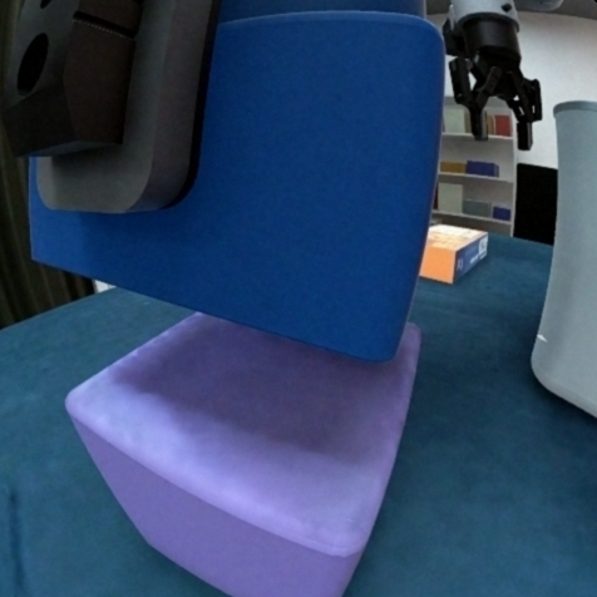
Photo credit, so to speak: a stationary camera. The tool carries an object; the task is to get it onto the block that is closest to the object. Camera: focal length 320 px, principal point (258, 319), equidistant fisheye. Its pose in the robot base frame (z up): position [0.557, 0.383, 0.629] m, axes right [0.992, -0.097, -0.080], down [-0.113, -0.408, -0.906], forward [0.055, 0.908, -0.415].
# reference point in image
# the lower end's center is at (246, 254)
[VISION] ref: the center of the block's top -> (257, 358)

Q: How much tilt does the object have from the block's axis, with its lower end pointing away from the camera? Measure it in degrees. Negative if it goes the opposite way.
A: -1

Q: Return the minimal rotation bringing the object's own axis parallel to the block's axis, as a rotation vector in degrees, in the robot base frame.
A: [0, -10, 0]

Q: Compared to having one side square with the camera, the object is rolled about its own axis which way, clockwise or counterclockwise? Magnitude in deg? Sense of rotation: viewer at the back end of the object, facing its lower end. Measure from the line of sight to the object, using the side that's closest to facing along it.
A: clockwise, 27°

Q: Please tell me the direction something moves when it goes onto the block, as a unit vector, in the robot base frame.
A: [0.00, 0.00, -1.00]

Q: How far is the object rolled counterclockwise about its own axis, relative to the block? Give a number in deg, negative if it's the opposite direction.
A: 4

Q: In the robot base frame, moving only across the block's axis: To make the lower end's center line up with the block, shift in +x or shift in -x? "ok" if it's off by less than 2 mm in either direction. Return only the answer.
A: ok

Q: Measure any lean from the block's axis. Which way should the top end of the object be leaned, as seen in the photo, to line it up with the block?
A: Left

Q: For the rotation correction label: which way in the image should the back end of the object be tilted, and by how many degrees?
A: Left, 10°

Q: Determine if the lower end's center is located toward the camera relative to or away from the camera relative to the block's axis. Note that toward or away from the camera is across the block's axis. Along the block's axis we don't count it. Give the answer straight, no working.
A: away

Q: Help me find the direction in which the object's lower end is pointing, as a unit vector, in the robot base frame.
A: [-0.18, 0.00, -0.98]

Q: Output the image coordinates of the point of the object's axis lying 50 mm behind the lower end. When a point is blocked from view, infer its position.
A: (271, 26)

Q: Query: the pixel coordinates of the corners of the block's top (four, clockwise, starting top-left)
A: (60, 392), (224, 293), (420, 321), (357, 544)

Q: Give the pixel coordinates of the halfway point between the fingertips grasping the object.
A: (246, 194)

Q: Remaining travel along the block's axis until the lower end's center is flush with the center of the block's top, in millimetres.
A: 24 mm

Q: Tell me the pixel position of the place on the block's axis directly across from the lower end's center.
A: (247, 255)

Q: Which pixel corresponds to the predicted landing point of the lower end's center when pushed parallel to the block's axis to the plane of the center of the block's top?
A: (256, 355)

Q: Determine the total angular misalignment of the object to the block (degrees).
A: 10°
